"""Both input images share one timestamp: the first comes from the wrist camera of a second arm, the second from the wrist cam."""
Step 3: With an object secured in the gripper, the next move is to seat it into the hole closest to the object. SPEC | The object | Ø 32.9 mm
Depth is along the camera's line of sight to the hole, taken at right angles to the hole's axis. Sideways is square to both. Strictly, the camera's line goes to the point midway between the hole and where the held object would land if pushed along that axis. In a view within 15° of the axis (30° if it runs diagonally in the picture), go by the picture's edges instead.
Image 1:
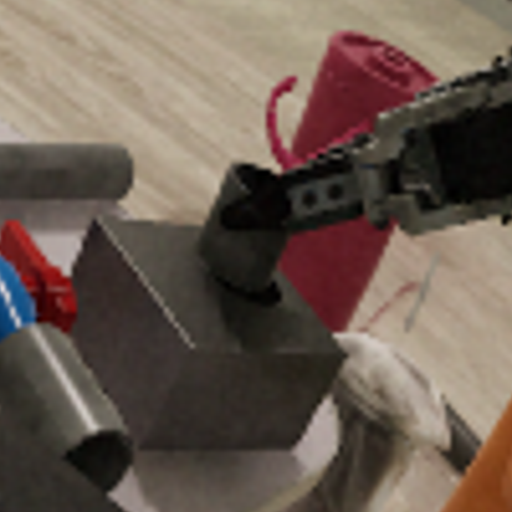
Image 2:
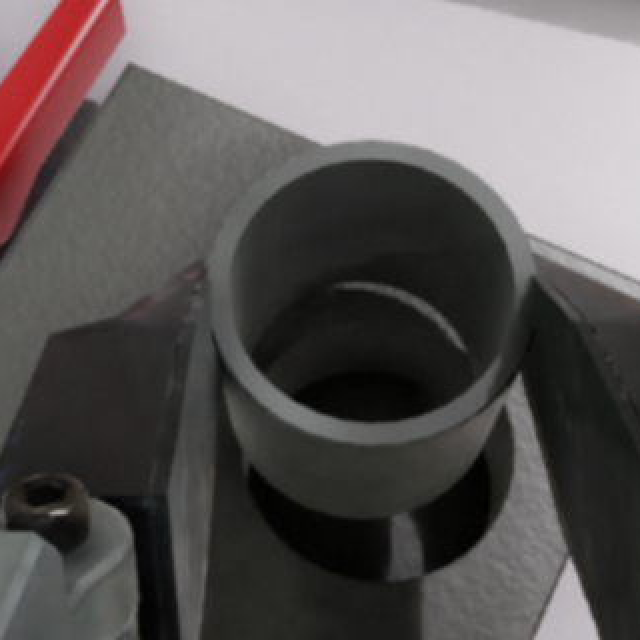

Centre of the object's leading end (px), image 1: (232, 263)
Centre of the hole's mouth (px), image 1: (245, 278)
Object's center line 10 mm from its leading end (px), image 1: (243, 240)
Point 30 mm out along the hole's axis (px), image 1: (276, 207)
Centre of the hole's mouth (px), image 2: (377, 445)
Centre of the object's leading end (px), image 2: (359, 387)
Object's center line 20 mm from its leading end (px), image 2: (365, 331)
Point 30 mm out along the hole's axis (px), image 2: (395, 362)
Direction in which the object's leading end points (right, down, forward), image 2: [0.07, 0.35, 0.93]
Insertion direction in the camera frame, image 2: [0.06, 0.37, 0.93]
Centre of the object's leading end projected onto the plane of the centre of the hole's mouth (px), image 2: (358, 394)
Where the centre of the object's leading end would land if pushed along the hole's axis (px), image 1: (229, 269)

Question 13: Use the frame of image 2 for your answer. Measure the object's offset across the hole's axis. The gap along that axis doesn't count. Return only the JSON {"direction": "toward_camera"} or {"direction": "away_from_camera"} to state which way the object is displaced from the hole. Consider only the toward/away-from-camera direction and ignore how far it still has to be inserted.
{"direction": "away_from_camera"}

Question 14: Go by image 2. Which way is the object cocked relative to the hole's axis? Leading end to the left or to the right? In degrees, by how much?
Right, 1°

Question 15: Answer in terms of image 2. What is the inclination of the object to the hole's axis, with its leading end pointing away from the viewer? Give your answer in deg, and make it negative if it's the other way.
1

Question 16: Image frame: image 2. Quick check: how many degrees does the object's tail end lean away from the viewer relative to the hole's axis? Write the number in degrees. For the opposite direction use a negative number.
-1
